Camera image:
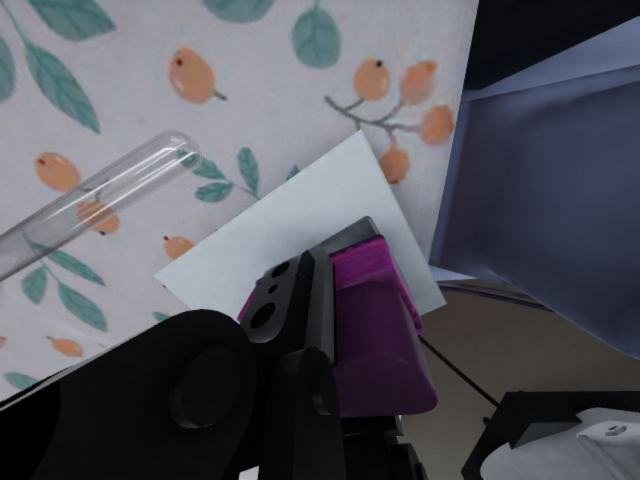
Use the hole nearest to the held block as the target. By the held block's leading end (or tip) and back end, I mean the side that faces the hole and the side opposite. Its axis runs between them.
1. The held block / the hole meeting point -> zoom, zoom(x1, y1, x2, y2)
zoom(200, 130, 440, 370)
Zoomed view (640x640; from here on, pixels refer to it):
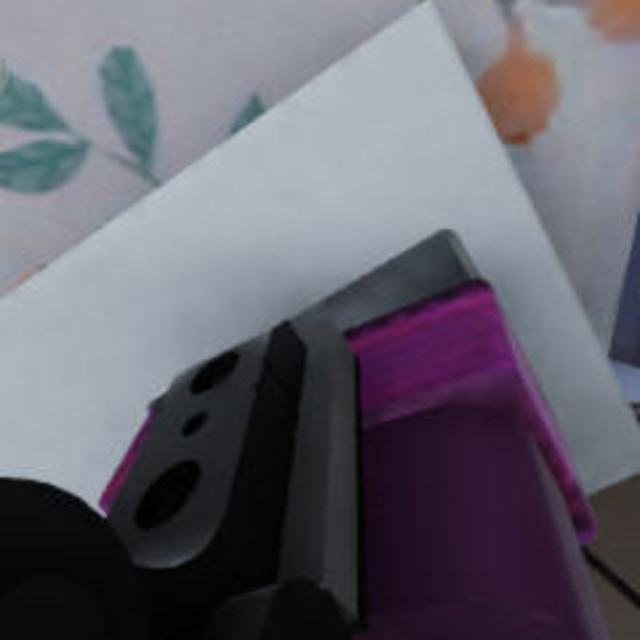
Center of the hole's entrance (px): (337, 392)
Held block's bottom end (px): (341, 420)
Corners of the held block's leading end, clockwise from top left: (144, 411), (485, 272), (562, 430), (246, 517)
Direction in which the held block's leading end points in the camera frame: [0.13, -0.52, 0.85]
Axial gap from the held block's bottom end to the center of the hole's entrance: 9 mm
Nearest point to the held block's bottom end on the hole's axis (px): (339, 422)
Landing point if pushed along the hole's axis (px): (339, 390)
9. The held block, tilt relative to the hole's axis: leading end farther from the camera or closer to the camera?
Closer
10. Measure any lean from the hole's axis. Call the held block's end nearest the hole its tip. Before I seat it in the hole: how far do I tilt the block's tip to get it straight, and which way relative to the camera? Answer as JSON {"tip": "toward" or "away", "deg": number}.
{"tip": "away", "deg": 9}
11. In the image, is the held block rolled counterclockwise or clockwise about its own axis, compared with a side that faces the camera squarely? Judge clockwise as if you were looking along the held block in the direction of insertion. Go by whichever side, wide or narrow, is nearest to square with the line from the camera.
Counterclockwise
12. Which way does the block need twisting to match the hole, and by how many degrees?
Counterclockwise, 2°
